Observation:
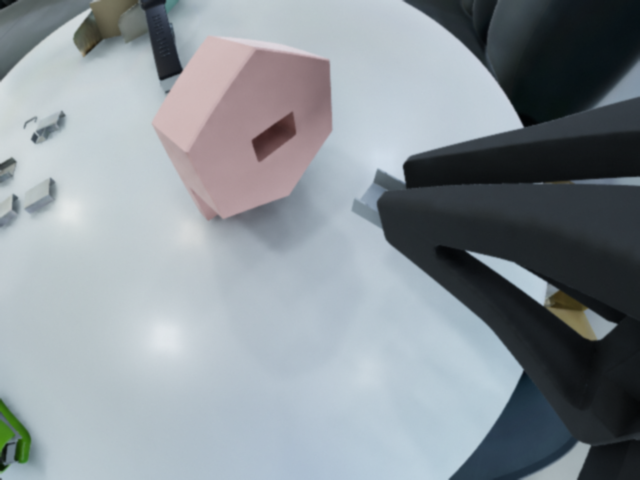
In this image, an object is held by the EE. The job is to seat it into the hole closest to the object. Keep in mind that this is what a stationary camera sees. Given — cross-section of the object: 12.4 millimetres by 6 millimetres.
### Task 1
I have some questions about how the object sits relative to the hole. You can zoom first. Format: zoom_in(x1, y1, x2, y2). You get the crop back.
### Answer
zoom_in(200, 50, 410, 260)
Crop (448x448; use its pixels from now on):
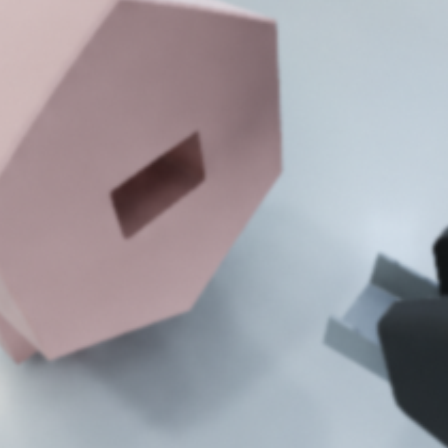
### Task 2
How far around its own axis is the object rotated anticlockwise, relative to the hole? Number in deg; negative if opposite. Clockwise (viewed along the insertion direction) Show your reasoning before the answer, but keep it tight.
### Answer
Across its leading end, its midline runs from (325, 332) to (374, 267)
Matched to the hole, that would run from (324, 333) to (375, 265)
So it's rolled about 3° clockwise
=> -3
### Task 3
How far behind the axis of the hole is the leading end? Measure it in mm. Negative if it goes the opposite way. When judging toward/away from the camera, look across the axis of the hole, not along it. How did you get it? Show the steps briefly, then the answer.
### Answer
Leading end at (351, 298), hole at (161, 185)
Gap along the axis ≈ 29.3 mm
Pushed straight in, it lands at (183, 194)
Its miss has a component of 24.0 px away from the viewer
Scale that way ≈ 4.45 px/mm
Offset = 24.0 / 4.45 = 5.4 mm
=> 5.4
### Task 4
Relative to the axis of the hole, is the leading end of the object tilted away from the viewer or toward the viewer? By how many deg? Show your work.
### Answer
If it were straight, the object would be seen about 70° from end-on
It's seen about 79° from end-on
Its tail end leans 79 - 70 = 9° away from the viewer, so its leading end points toward the viewer
=> 9° toward
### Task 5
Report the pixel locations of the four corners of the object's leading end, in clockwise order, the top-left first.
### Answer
(379, 251), (370, 282), (321, 346), (328, 316)
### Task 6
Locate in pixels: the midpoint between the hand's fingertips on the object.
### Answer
(419, 314)
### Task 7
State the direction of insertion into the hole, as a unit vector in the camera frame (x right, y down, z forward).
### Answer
[-0.74, -0.57, 0.36]
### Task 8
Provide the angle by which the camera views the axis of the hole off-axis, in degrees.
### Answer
51
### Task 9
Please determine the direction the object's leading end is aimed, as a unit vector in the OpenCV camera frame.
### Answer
[-0.83, -0.51, 0.23]
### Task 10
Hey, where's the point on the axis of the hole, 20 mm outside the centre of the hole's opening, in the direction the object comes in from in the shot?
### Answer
(273, 253)
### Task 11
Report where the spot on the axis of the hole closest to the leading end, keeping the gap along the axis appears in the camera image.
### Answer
(335, 293)
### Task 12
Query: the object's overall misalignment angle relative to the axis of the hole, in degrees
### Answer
9
